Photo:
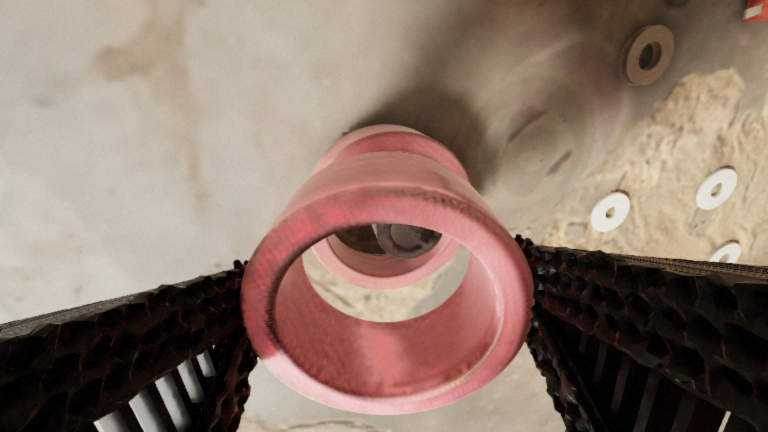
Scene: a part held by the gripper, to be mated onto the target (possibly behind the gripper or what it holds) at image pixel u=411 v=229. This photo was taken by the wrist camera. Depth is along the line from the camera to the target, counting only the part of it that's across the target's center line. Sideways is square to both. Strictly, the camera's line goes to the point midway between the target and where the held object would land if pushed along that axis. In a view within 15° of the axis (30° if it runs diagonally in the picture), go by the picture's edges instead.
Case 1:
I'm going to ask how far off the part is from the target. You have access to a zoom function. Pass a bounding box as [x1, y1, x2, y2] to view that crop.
[210, 90, 550, 430]
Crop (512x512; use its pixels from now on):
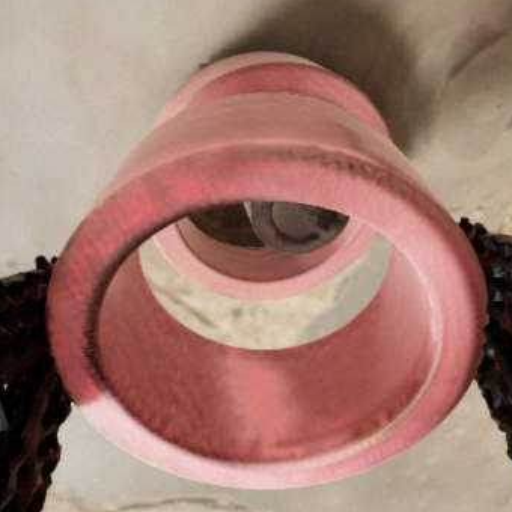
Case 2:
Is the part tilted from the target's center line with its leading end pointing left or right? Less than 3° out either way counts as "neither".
right
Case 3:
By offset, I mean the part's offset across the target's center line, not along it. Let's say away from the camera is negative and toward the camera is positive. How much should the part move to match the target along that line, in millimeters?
-7.9 mm
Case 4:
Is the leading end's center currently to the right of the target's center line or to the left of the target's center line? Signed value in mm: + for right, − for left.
-12.8
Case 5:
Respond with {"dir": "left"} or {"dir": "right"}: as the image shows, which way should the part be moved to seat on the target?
{"dir": "right"}
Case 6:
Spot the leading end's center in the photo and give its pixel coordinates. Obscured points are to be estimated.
(265, 252)
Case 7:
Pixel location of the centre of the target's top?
(303, 210)
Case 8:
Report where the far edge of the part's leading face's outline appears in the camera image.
(325, 362)
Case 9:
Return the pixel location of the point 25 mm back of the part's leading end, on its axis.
(267, 335)
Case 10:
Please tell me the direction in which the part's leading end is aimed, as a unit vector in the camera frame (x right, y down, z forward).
[-0.01, -0.43, 0.90]
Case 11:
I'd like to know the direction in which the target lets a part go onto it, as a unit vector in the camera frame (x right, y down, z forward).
[-0.20, -0.40, 0.90]
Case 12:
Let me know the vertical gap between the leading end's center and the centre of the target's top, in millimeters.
21.5 mm
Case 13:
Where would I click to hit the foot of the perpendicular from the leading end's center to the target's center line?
(331, 252)
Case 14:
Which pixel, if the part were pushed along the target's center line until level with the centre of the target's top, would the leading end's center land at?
(248, 209)
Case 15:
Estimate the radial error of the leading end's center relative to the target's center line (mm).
15.0 mm
